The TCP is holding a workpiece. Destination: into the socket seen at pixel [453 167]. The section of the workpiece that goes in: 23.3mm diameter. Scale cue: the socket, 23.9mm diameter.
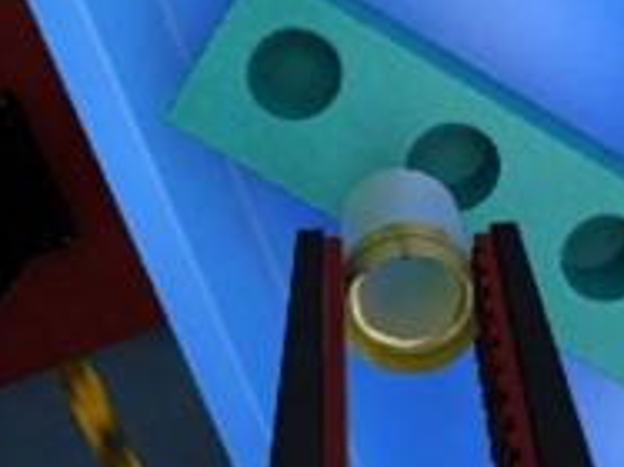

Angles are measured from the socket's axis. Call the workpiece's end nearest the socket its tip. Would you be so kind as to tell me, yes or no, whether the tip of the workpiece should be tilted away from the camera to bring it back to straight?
Yes

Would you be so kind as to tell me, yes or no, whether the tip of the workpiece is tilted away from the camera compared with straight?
No

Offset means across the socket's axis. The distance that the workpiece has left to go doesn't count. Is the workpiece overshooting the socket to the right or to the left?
left

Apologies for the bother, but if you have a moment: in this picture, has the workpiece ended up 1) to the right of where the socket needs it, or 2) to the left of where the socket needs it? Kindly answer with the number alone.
2

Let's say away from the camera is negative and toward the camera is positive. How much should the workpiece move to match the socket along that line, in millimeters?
-9.8 mm
